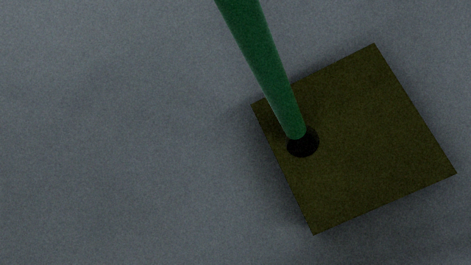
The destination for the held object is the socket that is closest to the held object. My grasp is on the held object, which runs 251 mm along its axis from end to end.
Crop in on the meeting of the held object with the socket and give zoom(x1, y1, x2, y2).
zoom(250, 80, 350, 180)
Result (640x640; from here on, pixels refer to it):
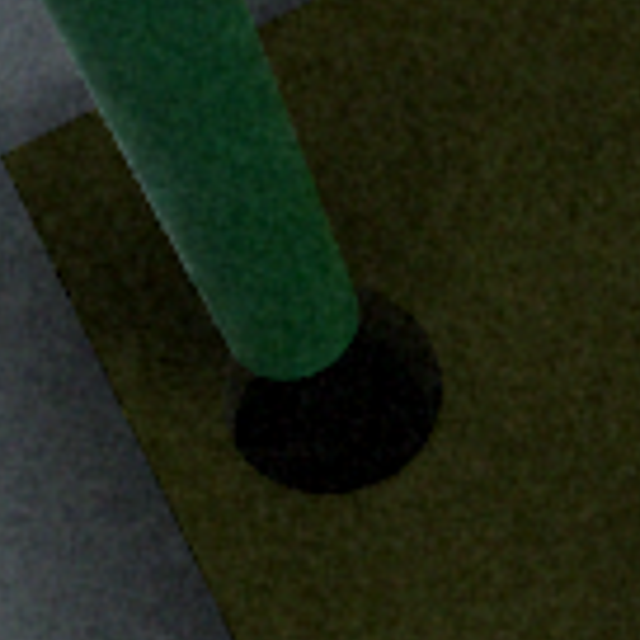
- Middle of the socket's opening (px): [329, 389]
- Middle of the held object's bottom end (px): [291, 319]
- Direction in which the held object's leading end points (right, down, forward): [0.34, 0.39, 0.86]
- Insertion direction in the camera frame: [0.21, 0.18, 0.96]
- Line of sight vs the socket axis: 9°

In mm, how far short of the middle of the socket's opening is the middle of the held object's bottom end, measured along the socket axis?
Can't tell exactly from nearly end-on: probably 1 to 14 mm. A look from the side would settle it.
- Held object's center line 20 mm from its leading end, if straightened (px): [282, 245]

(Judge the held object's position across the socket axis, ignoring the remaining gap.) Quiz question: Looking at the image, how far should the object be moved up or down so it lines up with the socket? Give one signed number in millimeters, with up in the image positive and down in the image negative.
-3.5 mm

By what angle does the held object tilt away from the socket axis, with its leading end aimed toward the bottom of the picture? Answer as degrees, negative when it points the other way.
13

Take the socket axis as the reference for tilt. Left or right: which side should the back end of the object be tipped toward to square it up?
Right
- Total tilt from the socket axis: 15°
